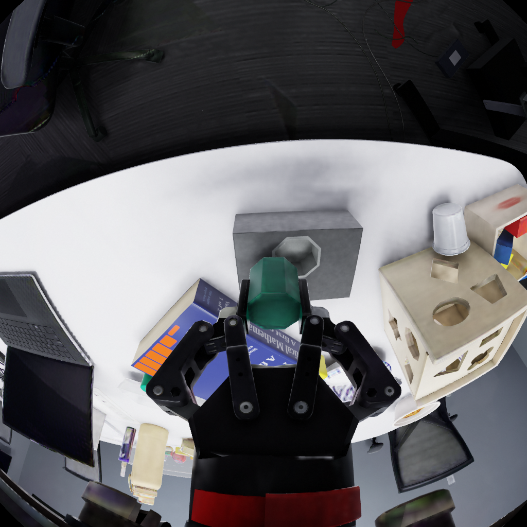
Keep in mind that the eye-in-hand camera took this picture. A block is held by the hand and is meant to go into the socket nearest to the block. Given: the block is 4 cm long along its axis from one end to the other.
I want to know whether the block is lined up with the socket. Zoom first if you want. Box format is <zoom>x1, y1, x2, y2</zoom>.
<zoom>210, 200, 350, 340</zoom>
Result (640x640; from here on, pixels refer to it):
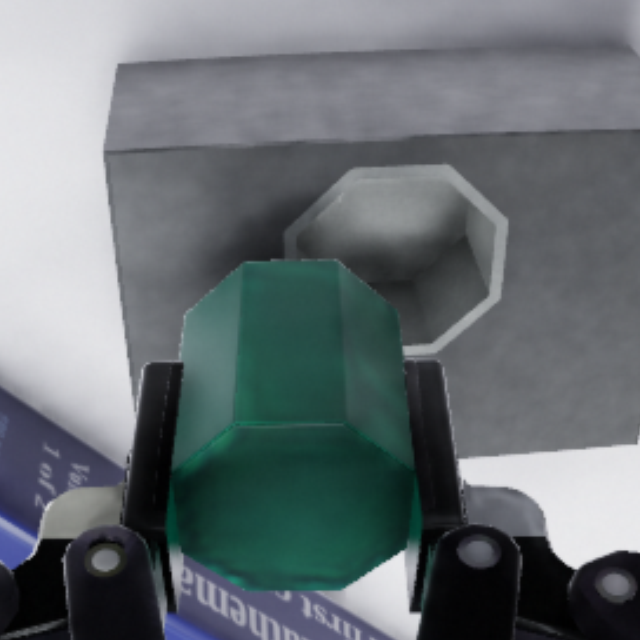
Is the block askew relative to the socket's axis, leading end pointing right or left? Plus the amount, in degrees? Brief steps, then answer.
Leading end at (291,345)
30 mm back along its center line: (294,467)
If it were straight, that would be at (305,461)
The difference has a component of 12.5 px left
At about 6.42 px/mm, that's 12.5 / 6.42 = 1.9 mm
Its back end leans asin(1.9 / 30) = 4° that way, so its leading end points right
So: right, 4 degrees
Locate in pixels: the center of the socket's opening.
(397,266)
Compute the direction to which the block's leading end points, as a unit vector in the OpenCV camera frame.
[0.02, -0.59, 0.80]
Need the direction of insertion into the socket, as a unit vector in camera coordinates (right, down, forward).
[-0.04, -0.56, 0.83]
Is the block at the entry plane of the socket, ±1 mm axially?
no
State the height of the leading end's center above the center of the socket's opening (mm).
23.0 mm
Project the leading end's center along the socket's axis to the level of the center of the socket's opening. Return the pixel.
(283,274)
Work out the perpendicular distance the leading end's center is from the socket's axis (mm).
22.1 mm
